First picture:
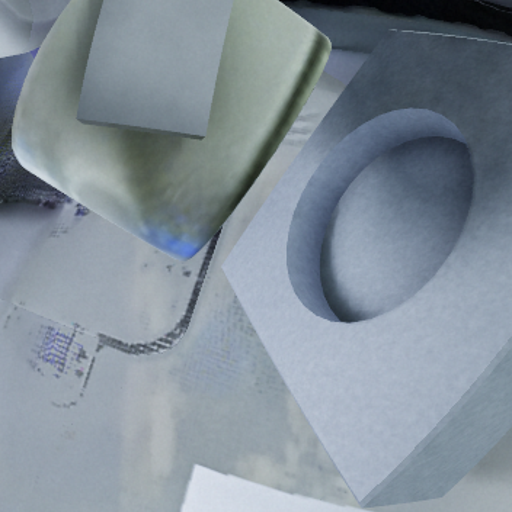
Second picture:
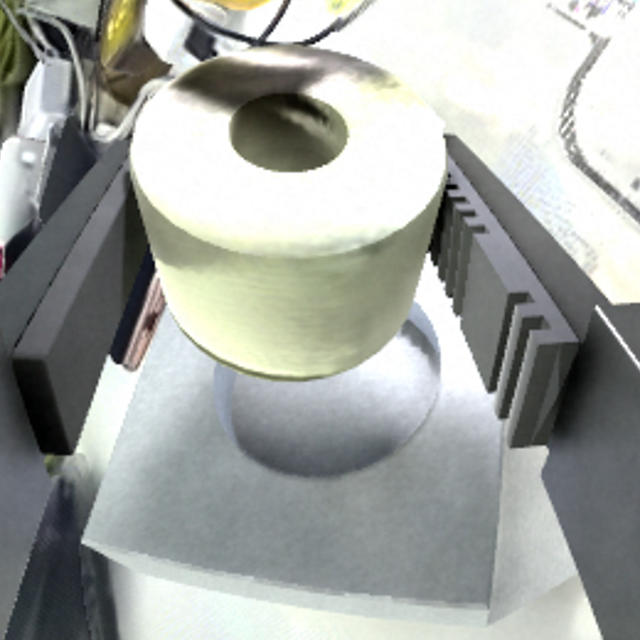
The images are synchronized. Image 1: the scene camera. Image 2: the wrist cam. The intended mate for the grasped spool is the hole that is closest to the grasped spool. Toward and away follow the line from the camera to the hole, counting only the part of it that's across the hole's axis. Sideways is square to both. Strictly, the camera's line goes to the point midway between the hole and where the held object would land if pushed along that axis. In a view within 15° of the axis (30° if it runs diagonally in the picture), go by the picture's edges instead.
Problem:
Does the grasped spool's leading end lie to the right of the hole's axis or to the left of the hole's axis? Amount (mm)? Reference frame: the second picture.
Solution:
right, 1.3 mm
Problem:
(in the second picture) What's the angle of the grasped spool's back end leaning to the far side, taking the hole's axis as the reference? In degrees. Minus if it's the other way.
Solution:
-8
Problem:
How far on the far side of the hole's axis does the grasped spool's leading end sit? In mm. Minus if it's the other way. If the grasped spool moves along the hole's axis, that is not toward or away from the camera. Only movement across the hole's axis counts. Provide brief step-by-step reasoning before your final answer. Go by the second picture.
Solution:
The second picture: leading end at (289, 269), hole at (323, 366)
The first picture: leading end at (251, 147), hole at (367, 206)
Let g be the gap along the axis, d the offset away from the second picture's camera, and s the offset to the right in the second picture
s ≈ 1.3 mm
In the second picture it looks 16.7 mm out along the axis: 0.54 g + 0.84 d - 0.01 s = 16.7
In the first picture it looks 20.3 mm out along the axis: 0.76 g - 0.32 d + 0.56 s = 20.3
Solving: g = 26.9 mm, d = 2.6 mm
Final answer: 2.6
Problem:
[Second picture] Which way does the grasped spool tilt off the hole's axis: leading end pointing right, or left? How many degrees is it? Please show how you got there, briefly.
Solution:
Leading end at (289, 269)
30 mm back along its center line: (289, 129)
If it were straight, that would be at (230, 128)
The difference has a component of 52.7 px right
At about 7.64 px/mm, that's 52.7 / 7.64 = 6.9 mm
Its back end leans asin(6.9 / 30) = 13° that way, so its leading end points left
Final answer: left, 13 degrees
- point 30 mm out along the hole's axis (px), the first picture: (245, 122)
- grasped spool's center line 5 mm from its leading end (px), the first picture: (225, 130)
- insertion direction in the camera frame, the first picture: [0.70, 0.39, 0.60]
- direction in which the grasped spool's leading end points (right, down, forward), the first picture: [0.79, 0.50, 0.37]
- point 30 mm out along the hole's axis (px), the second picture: (281, 271)
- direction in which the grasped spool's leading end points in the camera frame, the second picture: [0.02, 0.63, 0.78]
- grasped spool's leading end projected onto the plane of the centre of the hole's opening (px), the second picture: (324, 353)
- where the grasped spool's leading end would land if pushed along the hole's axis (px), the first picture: (359, 218)
